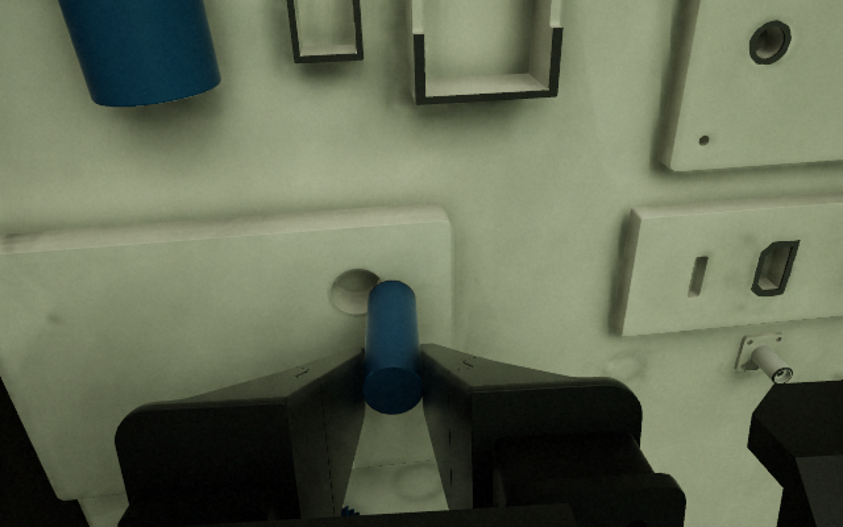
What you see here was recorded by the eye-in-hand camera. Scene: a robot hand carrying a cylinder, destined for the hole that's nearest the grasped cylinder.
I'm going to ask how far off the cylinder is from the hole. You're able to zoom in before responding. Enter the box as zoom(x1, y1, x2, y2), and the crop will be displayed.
zoom(240, 220, 490, 470)
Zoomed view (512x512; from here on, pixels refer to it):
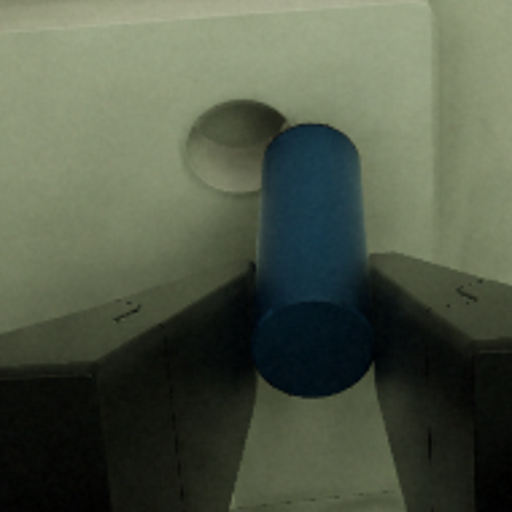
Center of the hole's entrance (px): (241, 147)
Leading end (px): (311, 165)
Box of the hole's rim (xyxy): [187, 100, 295, 191]
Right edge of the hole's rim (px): (295, 141)
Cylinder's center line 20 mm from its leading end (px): (312, 229)
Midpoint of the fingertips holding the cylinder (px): (318, 281)
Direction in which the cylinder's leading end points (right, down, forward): [-0.05, -0.42, 0.91]
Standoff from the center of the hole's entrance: 0.0013 m
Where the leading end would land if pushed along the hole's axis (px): (310, 161)
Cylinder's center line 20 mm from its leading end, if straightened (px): (321, 238)
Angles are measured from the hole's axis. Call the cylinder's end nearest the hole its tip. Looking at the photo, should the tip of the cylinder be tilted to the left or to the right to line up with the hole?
To the left.
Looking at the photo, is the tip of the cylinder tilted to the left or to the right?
To the right.
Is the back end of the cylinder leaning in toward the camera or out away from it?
toward
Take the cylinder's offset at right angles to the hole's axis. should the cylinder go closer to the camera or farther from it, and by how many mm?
closer to the camera, 4.0 mm
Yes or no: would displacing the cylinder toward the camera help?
Yes
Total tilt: 6°
